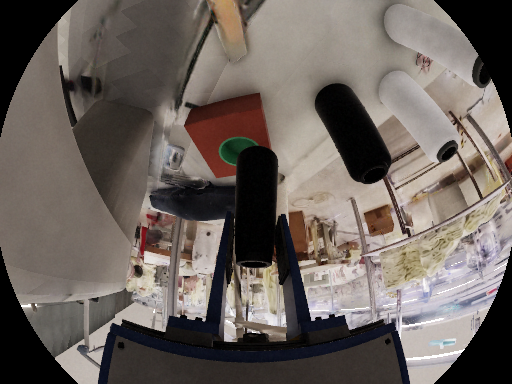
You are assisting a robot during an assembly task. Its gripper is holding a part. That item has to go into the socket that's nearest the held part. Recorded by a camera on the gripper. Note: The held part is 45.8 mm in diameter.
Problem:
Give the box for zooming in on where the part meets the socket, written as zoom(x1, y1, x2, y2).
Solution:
zoom(130, 100, 380, 350)
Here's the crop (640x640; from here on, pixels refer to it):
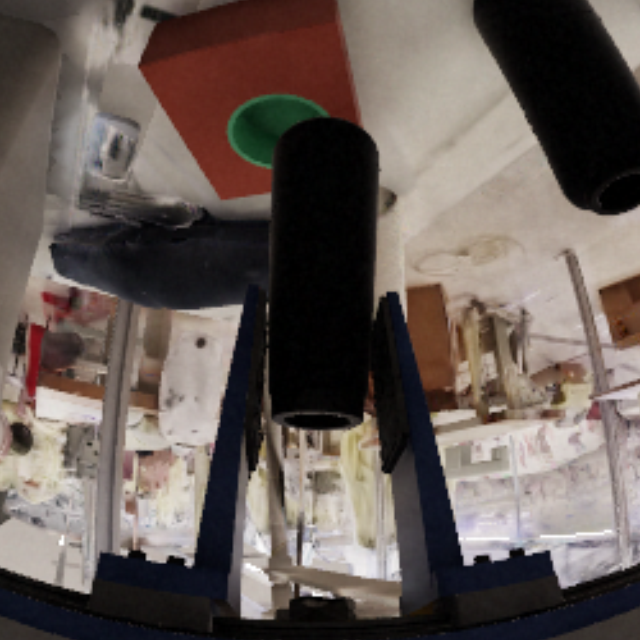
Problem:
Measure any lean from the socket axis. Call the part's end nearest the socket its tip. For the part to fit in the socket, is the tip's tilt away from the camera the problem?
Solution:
Yes
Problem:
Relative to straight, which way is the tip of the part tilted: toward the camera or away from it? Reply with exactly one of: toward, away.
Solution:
away
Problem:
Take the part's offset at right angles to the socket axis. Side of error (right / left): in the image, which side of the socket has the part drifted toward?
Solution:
Right
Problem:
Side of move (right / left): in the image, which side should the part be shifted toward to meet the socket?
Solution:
Left
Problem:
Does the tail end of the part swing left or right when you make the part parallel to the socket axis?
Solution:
Right
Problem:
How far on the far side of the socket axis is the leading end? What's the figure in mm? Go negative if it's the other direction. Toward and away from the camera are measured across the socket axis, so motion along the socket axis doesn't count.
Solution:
-11
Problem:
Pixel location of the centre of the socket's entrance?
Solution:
(281, 134)
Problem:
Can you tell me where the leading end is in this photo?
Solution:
(326, 152)
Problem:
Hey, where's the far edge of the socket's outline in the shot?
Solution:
(282, 166)
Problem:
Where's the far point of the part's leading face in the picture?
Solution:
(324, 186)
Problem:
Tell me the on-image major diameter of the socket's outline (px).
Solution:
98 px
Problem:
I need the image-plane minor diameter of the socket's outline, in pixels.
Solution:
67 px
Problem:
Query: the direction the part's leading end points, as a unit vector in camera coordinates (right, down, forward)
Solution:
[0.03, -0.81, 0.59]
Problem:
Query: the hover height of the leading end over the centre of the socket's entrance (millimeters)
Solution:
21 mm
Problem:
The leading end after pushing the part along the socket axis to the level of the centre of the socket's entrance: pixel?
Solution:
(325, 119)
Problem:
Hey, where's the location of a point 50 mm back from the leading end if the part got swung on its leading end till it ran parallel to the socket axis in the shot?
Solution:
(329, 253)
